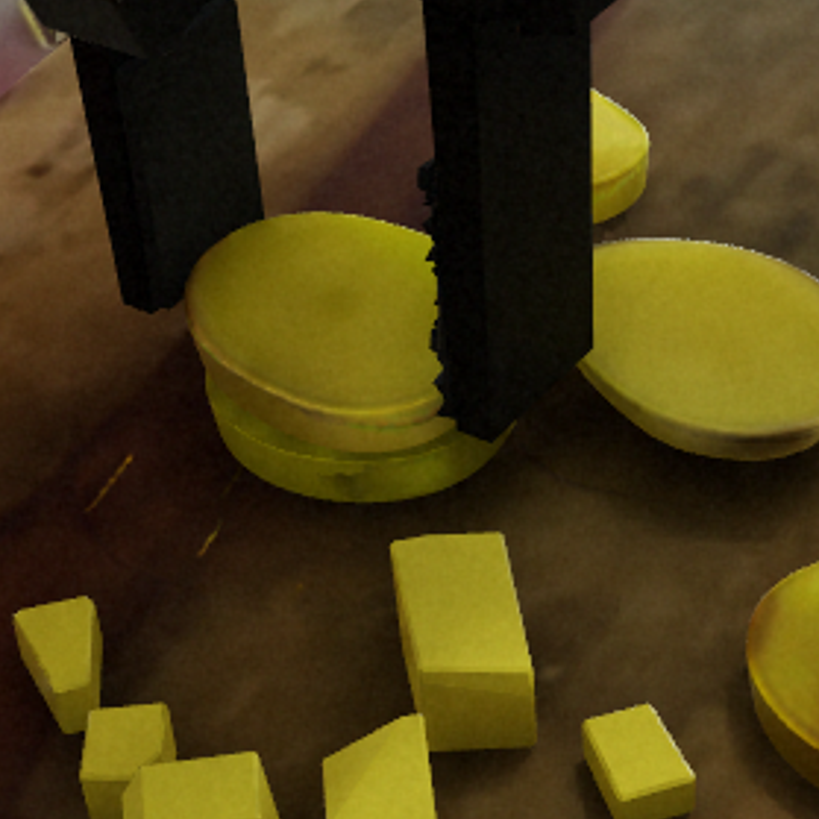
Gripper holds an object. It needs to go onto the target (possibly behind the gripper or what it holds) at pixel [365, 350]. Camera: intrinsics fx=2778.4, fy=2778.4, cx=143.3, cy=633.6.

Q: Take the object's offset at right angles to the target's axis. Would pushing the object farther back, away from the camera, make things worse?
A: No
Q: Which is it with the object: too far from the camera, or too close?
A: Too close to the camera, 3.9 mm.
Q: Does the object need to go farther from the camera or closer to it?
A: Farther from the camera, by 3.9 mm.
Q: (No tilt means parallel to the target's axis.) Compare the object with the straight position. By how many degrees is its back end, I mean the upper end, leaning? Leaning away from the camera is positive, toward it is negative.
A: -4°
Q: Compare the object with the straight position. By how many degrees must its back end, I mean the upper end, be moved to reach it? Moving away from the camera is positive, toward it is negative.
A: +4°
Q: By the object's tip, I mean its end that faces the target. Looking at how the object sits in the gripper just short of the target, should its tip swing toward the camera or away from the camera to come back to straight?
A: Its tip should swing 4° toward the camera.
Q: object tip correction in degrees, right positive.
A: -2
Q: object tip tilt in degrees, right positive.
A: 2
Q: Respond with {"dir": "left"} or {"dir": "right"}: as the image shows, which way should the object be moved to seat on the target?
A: {"dir": "right"}
